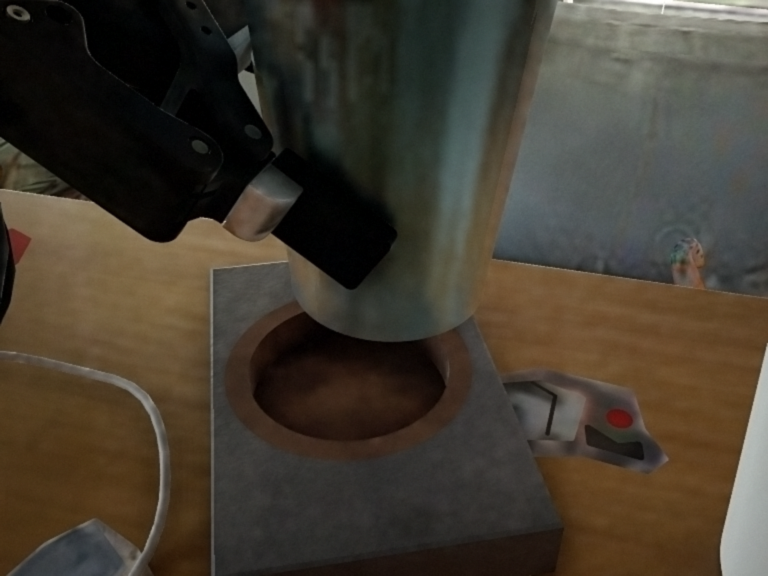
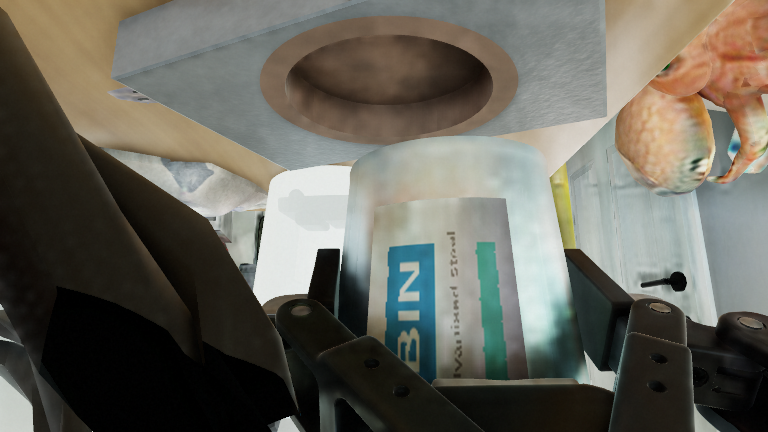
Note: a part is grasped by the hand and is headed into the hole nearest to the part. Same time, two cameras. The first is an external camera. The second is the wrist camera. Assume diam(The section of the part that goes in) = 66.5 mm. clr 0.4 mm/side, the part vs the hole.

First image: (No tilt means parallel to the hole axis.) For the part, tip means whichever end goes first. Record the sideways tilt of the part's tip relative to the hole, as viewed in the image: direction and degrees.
Left, 2°

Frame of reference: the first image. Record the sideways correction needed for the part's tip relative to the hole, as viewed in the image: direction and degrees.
Right, 2°

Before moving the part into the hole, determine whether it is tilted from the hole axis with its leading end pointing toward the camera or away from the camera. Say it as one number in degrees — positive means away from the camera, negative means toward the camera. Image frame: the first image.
0

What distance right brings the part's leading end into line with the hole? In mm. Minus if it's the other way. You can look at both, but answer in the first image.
-13.8

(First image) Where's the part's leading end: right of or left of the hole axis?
right

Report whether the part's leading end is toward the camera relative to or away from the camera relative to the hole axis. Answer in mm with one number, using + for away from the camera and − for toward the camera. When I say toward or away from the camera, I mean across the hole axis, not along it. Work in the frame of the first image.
16.1
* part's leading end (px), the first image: [388, 279]
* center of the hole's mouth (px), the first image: [349, 364]
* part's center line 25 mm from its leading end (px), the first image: [391, 215]
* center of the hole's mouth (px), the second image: [388, 96]
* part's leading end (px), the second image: [446, 171]
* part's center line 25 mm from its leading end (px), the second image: [449, 244]
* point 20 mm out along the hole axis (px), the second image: [389, 153]
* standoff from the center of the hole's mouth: 23.1 mm
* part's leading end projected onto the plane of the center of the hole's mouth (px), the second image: [443, 108]
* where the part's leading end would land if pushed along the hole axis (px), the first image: [389, 332]

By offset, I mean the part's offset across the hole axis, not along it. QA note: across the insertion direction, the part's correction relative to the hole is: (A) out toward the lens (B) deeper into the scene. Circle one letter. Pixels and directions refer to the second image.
A
